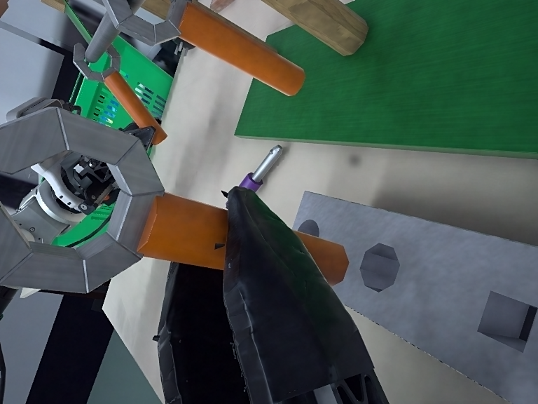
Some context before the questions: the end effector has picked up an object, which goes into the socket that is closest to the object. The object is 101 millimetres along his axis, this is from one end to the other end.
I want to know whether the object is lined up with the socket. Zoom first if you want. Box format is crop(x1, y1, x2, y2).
crop(270, 190, 430, 350)
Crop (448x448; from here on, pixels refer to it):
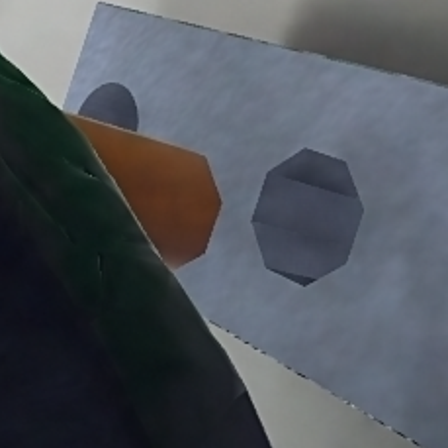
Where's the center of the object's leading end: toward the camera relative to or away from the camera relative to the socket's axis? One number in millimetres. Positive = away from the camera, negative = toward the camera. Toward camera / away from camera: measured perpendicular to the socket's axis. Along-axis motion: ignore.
-2.0
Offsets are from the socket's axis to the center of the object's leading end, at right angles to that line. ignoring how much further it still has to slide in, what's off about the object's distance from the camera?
it's too close
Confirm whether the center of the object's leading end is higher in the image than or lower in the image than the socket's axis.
Lower
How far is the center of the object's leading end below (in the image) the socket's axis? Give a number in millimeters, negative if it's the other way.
3.4
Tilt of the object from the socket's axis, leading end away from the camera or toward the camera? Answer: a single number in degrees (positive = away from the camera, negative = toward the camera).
8
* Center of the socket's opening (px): (304,215)
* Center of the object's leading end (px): (168,207)
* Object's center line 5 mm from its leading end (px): (142,201)
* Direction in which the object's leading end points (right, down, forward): [0.73, 0.25, 0.64]
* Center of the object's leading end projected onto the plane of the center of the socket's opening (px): (310,243)
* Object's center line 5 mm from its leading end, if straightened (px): (138,200)
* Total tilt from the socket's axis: 8 degrees
